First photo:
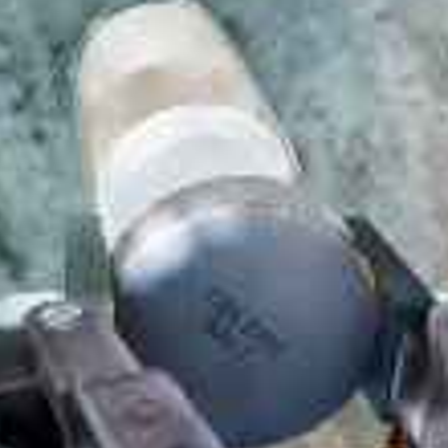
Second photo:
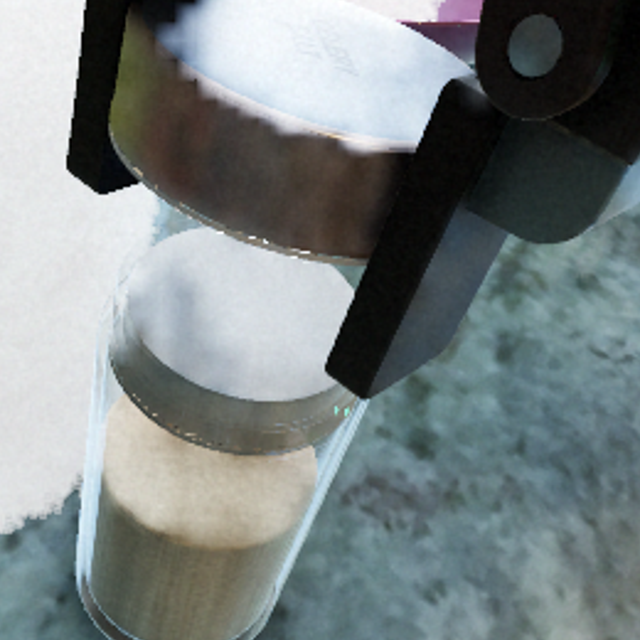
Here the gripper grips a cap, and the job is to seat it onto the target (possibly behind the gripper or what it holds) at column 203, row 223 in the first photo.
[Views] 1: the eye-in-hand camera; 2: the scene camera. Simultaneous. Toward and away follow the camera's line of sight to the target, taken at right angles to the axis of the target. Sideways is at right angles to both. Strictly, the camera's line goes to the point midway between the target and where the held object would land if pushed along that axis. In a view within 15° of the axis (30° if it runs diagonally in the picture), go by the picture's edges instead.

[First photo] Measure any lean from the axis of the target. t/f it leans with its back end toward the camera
true
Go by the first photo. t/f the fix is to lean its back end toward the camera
false
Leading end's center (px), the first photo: (228, 295)
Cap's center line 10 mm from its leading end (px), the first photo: (239, 322)
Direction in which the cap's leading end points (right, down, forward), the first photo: [-0.01, -0.35, 0.94]
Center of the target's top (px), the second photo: (250, 301)
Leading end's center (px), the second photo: (285, 166)
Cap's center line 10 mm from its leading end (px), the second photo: (310, 89)
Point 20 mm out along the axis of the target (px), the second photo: (280, 188)
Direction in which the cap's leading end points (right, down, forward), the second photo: [-0.23, 0.67, 0.71]
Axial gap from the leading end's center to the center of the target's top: 23.5 mm
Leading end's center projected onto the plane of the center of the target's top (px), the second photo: (248, 302)
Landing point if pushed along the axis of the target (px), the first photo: (204, 224)
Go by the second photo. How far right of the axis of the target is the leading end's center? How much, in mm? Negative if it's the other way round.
-0.1
